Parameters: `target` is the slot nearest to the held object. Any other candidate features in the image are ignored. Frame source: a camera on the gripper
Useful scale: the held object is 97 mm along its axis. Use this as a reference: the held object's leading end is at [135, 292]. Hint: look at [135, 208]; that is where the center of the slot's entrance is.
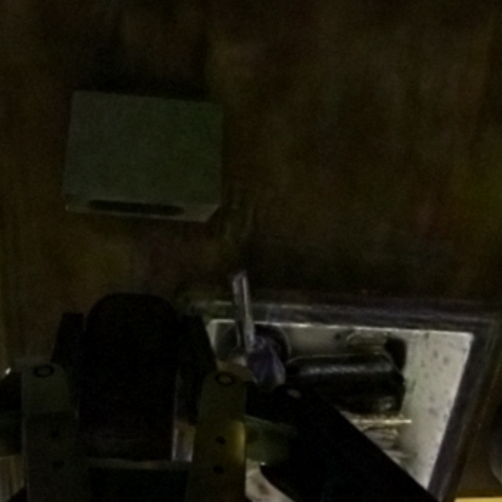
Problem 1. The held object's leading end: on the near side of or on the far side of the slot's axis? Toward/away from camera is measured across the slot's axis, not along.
Far side
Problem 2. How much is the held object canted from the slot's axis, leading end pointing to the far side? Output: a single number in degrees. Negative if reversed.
-12
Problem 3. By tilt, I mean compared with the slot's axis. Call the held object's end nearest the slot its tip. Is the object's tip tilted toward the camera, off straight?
Yes.
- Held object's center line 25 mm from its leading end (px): [130, 360]
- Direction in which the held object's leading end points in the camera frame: [0.07, -0.99, 0.09]
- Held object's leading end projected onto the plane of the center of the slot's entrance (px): [140, 212]
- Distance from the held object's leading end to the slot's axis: 6.9 mm
